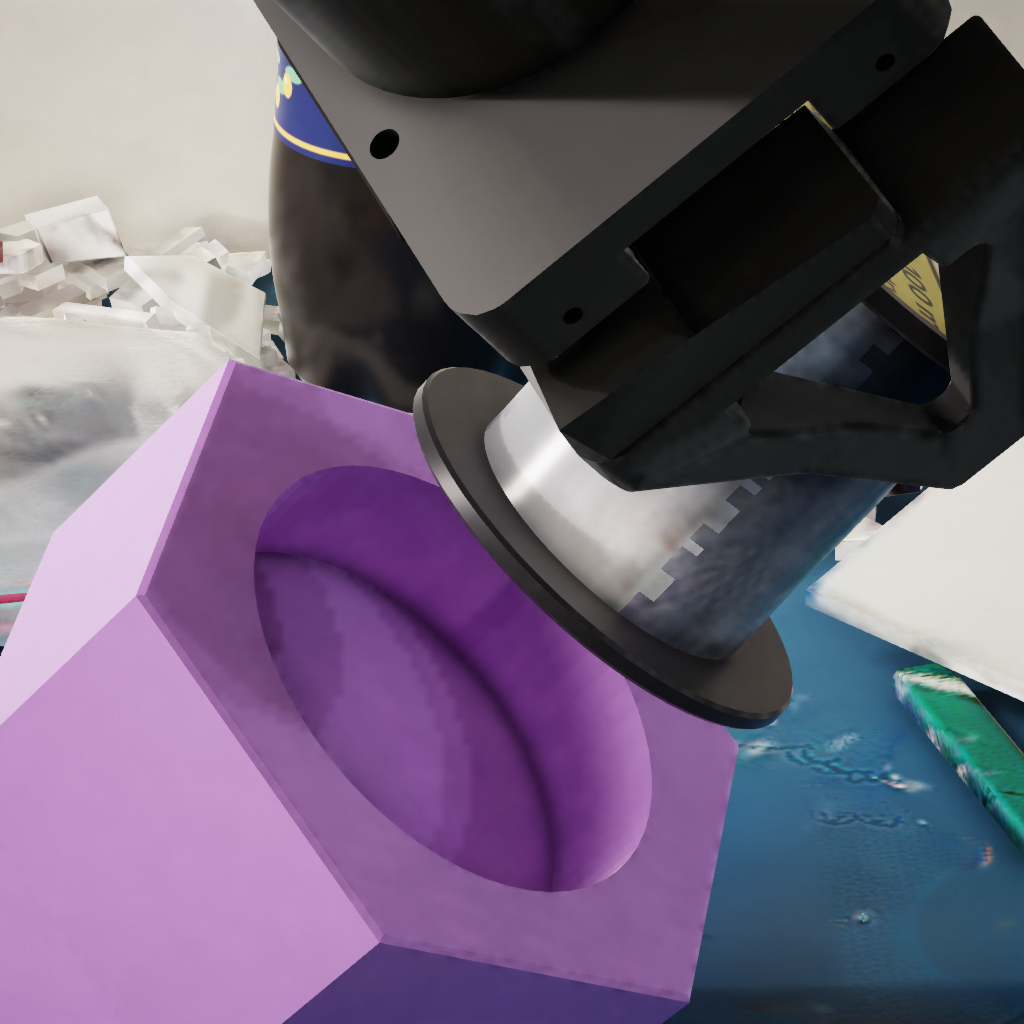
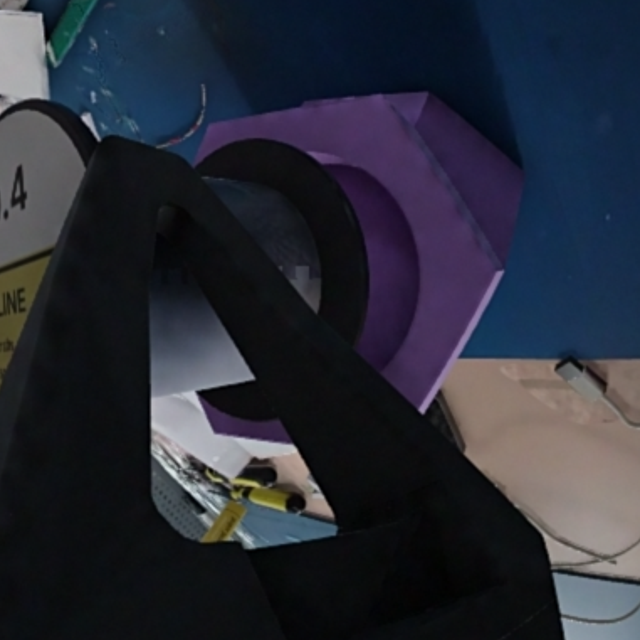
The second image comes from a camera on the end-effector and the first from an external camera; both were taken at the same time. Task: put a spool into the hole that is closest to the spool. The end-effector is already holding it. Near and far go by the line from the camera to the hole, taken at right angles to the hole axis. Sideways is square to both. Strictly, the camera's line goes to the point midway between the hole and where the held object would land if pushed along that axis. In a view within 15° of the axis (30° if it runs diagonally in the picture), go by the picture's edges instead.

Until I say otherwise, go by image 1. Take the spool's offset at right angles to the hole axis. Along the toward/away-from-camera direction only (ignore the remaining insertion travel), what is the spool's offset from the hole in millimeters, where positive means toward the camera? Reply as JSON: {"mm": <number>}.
{"mm": 1}
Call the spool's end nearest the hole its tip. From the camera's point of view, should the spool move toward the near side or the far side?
Toward the far side.
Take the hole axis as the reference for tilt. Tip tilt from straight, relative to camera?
14° toward the camera.
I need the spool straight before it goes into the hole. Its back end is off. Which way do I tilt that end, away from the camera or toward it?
Toward the camera.
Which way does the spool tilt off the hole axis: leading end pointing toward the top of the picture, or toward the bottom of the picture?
Down
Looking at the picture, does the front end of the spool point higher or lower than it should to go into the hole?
lower
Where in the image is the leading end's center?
x=598, y=552
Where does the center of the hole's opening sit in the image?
x=458, y=673
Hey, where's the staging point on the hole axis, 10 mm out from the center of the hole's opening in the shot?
x=501, y=636
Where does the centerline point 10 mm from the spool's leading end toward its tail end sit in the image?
x=644, y=503
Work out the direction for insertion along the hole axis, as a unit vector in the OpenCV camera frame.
[-0.62, 0.56, 0.54]
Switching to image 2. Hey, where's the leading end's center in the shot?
x=250, y=280
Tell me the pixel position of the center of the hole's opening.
x=297, y=277
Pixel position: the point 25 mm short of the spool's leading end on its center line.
x=172, y=283
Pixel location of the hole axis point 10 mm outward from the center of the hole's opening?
x=284, y=278
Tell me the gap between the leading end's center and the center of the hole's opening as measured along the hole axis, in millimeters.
32
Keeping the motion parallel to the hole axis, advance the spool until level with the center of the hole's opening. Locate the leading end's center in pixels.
x=300, y=278
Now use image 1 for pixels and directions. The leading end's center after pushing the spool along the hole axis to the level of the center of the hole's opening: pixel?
x=456, y=676
